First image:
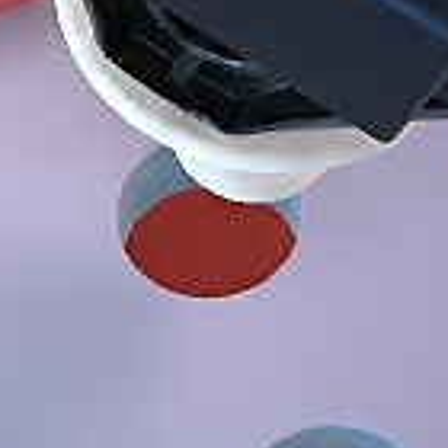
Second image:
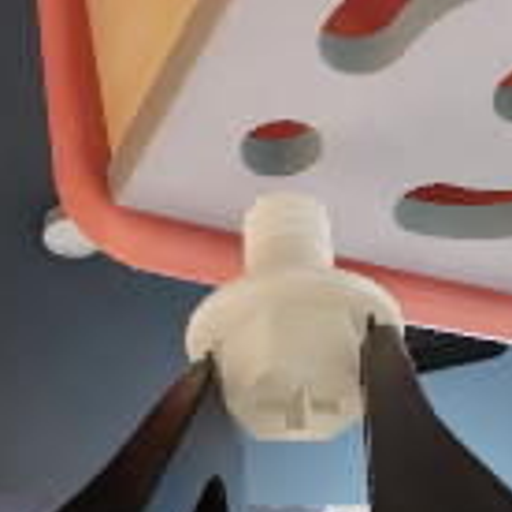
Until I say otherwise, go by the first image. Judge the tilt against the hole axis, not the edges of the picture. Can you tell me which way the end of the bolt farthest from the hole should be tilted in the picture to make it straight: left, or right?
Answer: Left
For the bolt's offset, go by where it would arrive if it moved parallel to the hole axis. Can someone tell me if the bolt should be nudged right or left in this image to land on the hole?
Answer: It should be nudged left.
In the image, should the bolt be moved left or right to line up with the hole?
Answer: Left
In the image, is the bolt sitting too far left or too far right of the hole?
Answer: Right
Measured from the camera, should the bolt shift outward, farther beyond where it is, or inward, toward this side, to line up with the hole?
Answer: Outward
